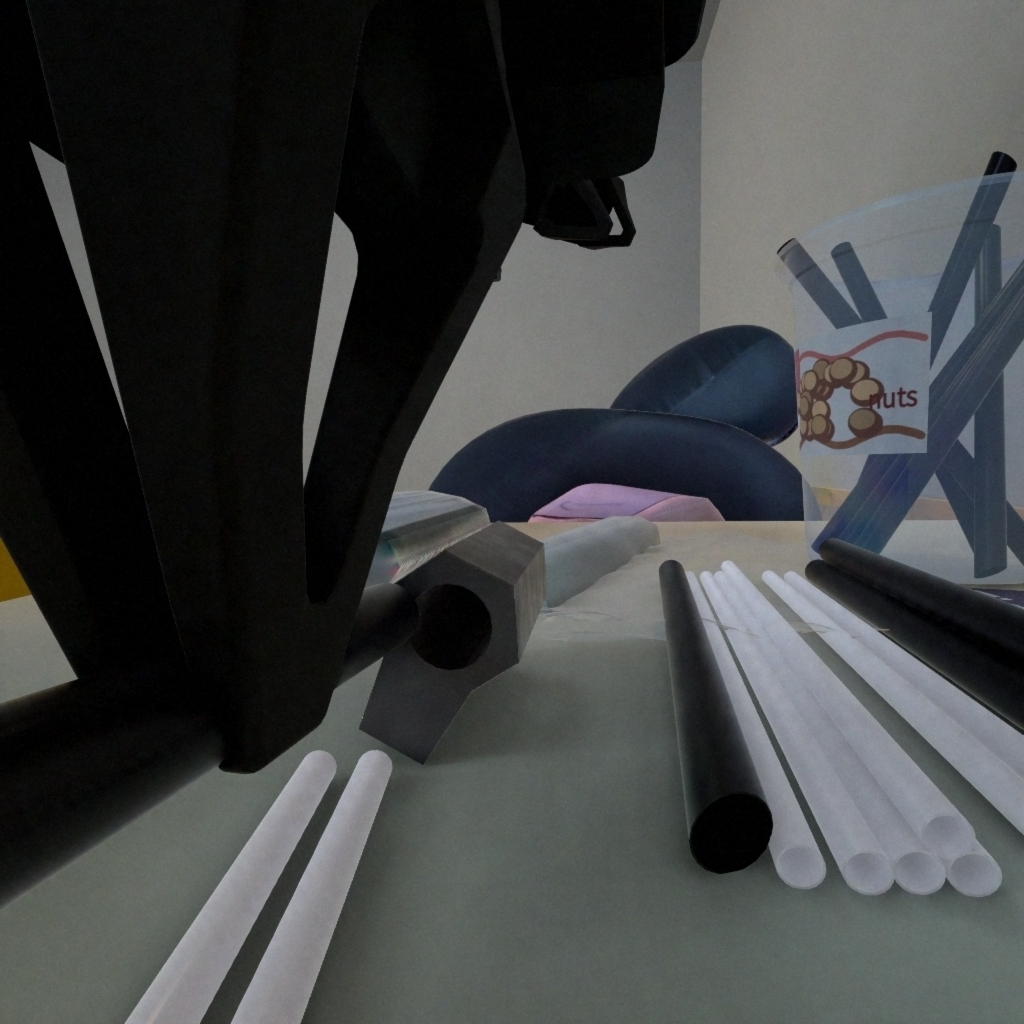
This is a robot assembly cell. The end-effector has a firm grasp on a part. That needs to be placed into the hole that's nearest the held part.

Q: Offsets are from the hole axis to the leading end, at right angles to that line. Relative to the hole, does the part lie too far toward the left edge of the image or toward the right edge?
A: It lies too far toward the left edge.
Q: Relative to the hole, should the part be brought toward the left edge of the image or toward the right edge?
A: It should be brought toward the right edge.
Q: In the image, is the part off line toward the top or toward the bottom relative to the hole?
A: Toward the top
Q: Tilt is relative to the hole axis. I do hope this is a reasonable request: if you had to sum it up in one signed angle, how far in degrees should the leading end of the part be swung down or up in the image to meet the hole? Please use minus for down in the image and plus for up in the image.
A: +4.7°
